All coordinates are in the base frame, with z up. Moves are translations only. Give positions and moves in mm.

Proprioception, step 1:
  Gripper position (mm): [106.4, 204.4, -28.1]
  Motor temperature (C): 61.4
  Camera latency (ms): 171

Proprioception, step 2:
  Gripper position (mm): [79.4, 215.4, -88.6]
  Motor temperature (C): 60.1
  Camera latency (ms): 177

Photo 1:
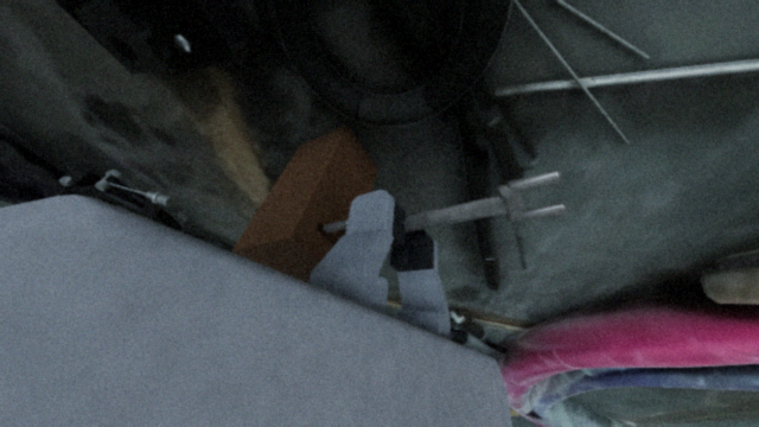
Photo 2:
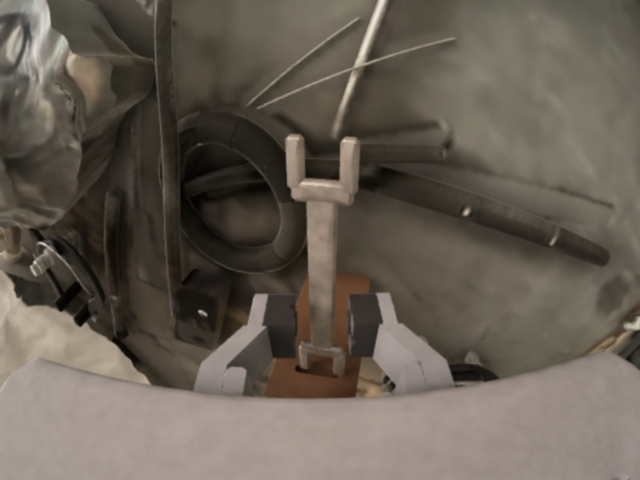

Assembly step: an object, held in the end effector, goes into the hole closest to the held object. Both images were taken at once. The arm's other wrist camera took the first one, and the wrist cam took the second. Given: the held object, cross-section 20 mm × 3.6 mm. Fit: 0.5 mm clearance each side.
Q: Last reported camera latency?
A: 177 ms
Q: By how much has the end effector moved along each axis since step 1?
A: [-27.0, 11.0, -60.5]
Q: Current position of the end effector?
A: [79.4, 215.4, -88.6]
